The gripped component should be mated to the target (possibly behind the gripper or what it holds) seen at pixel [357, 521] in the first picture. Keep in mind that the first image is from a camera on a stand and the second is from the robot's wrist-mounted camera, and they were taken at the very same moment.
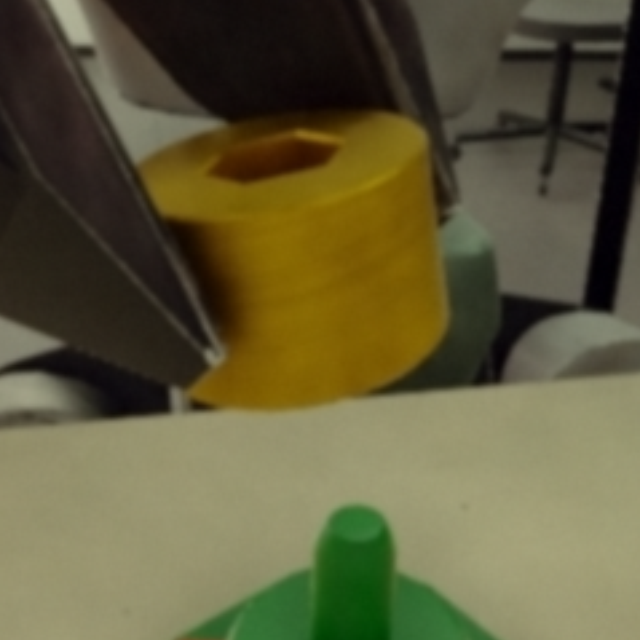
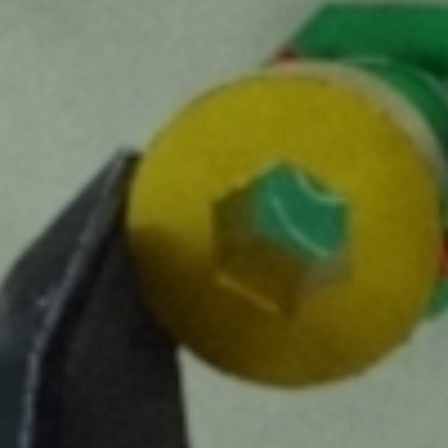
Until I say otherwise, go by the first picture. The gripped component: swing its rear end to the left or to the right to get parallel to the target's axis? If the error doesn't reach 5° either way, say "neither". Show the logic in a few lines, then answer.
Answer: Leading end at (307, 330)
10 mm back along its center line: (287, 231)
If it were straight, that would be at (310, 229)
The difference has a component of 22.7 px to the left
At about 11.53 px/mm, that's 22.7 / 11.53 = 2.0 mm
Its rear end leans asin(2.0 / 10) = 12° that way, so its leading end points to the right
Answer: right

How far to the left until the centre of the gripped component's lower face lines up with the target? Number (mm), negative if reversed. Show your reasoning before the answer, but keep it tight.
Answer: Leading end at (307, 330), target at (357, 521)
Gap along the axis ≈ 23.4 mm
Pushed straight on, it lands at (301, 534)
Its miss has a component of 54.7 px to the left
Scale that way ≈ 9.75 px/mm
Offset = 54.7 / 9.75 = 5.6 mm
Answer: -5.6

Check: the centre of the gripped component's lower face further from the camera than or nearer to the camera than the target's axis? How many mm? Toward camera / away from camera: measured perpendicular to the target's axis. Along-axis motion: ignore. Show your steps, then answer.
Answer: The first picture: leading end at (307, 330), target at (357, 521)
The second picture: leading end at (312, 198), target at (325, 165)
Let g be the gap along the axis, d the offset away from the first picture's camera, and s the offset to the right in the first picture
s ≈ -5.6 mm
In the first picture it looks 16.5 mm out along the axis: 0.77 g + 0.64 d + 0.02 s = 16.5
In the second picture it looks 3.0 mm across the axis (down is positive): 0.64 d - 0.77 s = 3.0
Solving: g = 23.3 mm, d = -2.0 mm
Answer: 2.0 mm nearer

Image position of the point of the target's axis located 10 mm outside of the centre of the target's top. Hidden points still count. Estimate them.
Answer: (361, 441)

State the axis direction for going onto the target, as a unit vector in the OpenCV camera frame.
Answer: [-0.06, 0.91, 0.40]

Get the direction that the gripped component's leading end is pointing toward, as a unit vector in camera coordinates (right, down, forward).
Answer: [0.13, 0.90, 0.41]

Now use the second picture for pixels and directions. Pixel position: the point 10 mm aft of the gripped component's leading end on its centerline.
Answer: (295, 220)

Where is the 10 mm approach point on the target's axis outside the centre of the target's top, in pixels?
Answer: (299, 168)

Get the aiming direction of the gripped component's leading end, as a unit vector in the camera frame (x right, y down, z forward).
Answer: [0.14, -0.13, 0.98]

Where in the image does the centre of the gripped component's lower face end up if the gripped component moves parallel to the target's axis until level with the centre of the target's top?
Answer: (370, 187)

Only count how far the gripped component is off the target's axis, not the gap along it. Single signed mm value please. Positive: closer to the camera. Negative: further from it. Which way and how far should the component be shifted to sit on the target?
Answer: -5.1

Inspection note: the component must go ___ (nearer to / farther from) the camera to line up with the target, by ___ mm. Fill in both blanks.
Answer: Farther from, 5.1 mm
